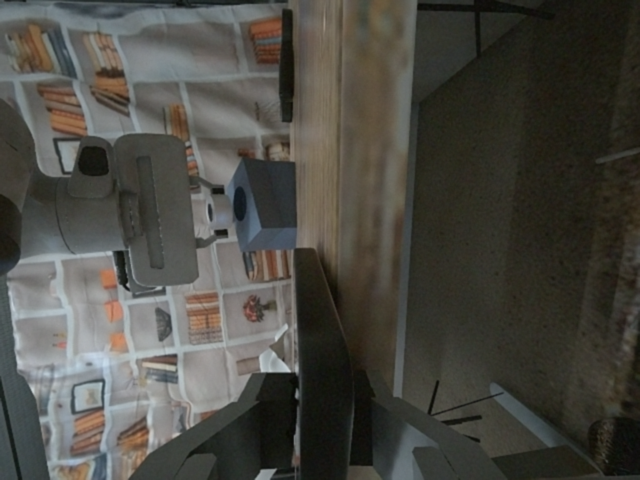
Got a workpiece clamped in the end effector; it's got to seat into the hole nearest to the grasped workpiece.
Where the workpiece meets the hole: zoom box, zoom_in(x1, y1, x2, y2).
zoom_in(180, 150, 280, 250)
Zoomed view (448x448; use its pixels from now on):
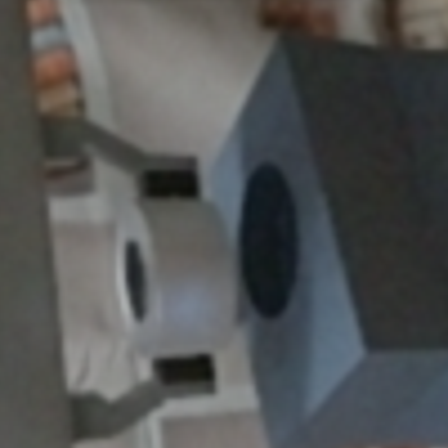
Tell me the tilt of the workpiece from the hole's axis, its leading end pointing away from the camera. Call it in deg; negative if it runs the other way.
-2
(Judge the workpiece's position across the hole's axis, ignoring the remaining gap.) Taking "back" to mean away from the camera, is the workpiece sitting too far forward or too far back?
too far back
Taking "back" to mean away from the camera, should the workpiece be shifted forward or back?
forward
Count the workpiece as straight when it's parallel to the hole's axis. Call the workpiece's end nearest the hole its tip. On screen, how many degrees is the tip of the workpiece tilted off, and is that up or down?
3°, up
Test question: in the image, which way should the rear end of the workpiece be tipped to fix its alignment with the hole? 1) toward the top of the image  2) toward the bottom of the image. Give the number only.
1
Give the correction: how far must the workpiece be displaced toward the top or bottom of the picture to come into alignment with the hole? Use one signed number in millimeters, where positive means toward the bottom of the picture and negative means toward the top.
-12.5 mm
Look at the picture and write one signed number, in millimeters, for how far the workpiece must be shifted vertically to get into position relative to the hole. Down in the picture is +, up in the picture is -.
-12.5 mm
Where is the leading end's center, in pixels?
(212, 276)
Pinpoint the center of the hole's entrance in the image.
(267, 242)
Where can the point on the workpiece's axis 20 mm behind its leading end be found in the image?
(150, 278)
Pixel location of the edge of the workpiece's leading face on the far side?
(190, 275)
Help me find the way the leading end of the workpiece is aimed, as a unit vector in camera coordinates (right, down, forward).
[0.79, -0.11, 0.61]
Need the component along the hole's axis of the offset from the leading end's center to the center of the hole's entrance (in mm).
14.7 mm
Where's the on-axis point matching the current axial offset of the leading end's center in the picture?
(223, 240)
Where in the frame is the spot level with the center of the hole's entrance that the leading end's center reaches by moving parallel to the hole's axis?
(254, 277)
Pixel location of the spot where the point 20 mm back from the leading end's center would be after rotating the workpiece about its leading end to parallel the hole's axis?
(151, 275)
